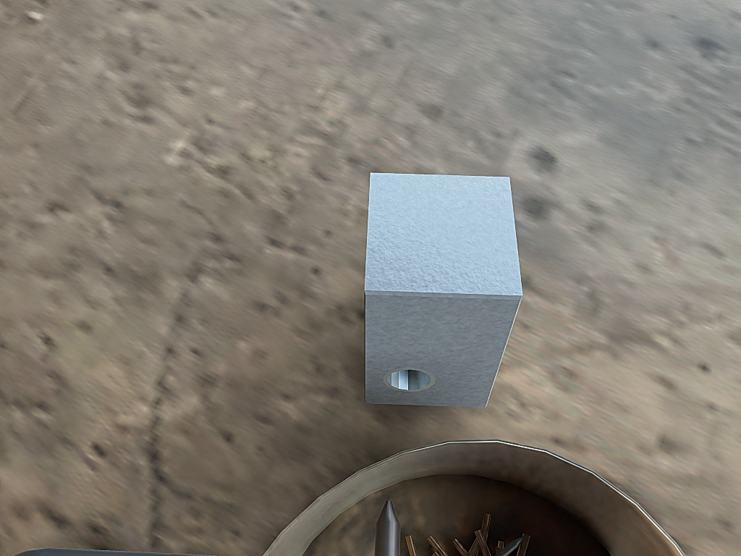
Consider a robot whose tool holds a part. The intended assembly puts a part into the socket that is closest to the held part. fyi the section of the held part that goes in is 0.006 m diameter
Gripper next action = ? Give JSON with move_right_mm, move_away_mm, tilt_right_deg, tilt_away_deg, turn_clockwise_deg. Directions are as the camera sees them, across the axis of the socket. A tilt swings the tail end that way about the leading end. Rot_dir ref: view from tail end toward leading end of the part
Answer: {"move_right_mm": 4.7, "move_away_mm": -7.8, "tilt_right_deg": 1, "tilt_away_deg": 1, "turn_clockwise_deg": 0}
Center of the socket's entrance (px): [409, 380]
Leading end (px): [388, 501]
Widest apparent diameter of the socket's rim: 43 px
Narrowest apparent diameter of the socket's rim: 20 px
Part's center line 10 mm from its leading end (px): [387, 544]
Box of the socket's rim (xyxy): [387, 369, 430, 389]
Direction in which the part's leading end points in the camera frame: [0.05, -0.80, 0.60]
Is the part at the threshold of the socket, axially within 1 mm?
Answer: No
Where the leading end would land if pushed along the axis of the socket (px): [391, 393]
